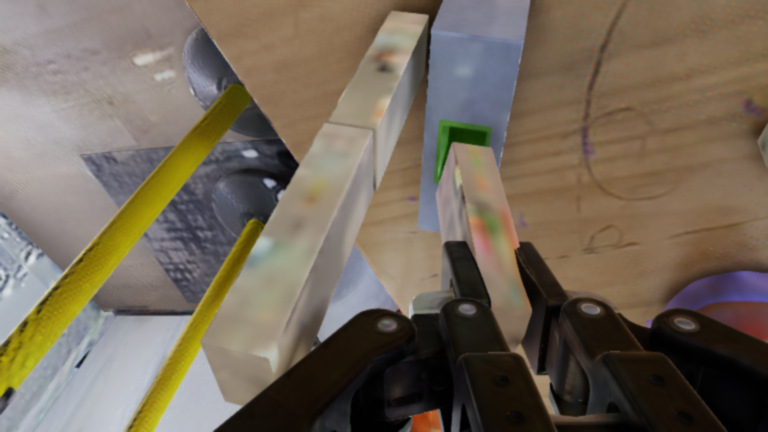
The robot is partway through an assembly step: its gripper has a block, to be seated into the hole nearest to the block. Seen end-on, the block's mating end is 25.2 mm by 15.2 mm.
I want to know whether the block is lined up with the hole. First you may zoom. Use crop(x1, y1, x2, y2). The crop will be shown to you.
crop(370, 70, 610, 310)
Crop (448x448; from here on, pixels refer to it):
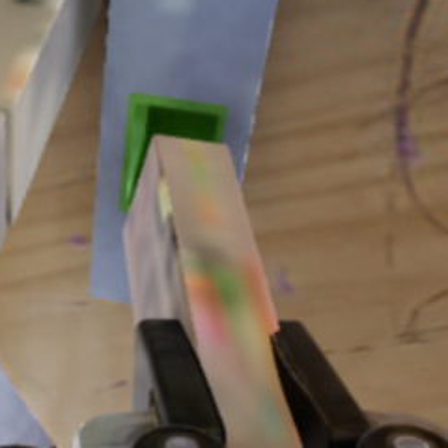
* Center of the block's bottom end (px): [173, 189]
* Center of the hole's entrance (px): [170, 161]
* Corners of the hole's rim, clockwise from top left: [135, 102], [218, 115], [202, 216], [125, 204]
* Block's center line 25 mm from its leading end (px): [188, 272]
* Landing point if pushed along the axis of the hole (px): [178, 167]
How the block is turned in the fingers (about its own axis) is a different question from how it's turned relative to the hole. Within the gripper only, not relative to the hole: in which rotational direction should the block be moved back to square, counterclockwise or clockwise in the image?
Counterclockwise
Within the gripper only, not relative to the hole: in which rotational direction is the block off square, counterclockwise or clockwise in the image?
Clockwise
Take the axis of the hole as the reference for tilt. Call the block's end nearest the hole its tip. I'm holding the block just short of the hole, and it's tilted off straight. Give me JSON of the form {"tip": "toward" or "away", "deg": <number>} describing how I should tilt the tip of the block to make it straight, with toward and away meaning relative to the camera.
{"tip": "toward", "deg": 5}
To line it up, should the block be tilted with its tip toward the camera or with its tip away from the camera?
Tilt it 5° with its tip toward the camera.
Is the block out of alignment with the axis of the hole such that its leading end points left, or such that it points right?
Left
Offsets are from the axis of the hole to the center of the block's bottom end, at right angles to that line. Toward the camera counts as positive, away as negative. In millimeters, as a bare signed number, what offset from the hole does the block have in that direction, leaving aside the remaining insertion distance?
-1
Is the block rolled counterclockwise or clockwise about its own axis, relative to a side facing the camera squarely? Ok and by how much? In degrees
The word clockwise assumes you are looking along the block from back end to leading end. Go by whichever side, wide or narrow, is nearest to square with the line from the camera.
24° clockwise
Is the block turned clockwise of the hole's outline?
Yes.
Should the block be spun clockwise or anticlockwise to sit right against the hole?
anticlockwise
